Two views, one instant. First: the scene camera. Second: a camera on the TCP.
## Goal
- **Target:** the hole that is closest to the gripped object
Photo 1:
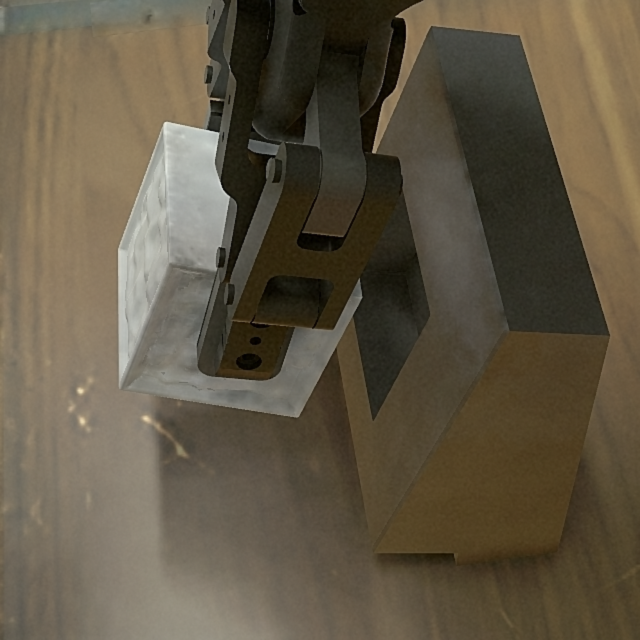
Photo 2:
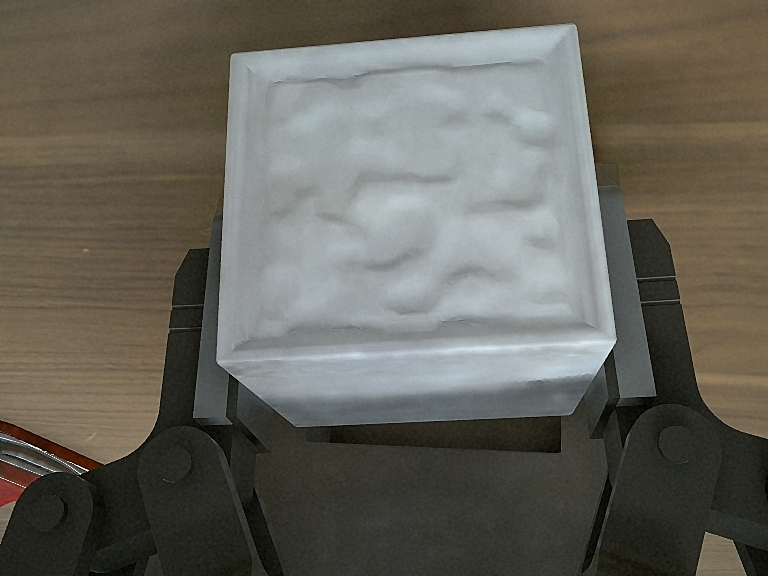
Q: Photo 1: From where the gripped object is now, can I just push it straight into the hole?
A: Not yet. Swing the gripped object's tail end 7.2 degrees down in the image, pivoting on its leading end. Roll it 5.8 degrees clockwise, as seen from its tail end. Then guide it straight in.
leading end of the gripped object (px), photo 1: [321, 288]
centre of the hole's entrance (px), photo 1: [384, 290]
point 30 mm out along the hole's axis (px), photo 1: [281, 285]
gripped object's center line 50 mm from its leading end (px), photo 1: [148, 255]
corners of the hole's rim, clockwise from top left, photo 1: [395, 156], [430, 315], [372, 422], [344, 270]
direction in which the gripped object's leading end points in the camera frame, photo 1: [0.93, 0.17, 0.32]
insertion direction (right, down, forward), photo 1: [0.95, 0.04, 0.29]
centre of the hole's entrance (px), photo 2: [436, 333]
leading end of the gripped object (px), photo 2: [425, 298]
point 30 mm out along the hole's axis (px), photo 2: [416, 276]
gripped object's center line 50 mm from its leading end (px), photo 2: [405, 191]
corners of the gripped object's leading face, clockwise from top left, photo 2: [297, 195], [548, 177], [572, 416], [295, 428]
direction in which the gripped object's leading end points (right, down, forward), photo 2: [0.11, 0.32, 0.94]
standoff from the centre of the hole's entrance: 18 mm
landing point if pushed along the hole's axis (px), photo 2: [437, 331]
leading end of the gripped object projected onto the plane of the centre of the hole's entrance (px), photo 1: [383, 291]
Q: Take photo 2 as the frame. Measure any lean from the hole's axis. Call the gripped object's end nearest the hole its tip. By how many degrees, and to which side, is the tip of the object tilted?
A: 2.5° to the left
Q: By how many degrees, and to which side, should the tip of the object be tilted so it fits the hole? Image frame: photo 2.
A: 2.5° to the right
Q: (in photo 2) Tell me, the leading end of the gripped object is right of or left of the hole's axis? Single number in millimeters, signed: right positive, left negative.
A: 0
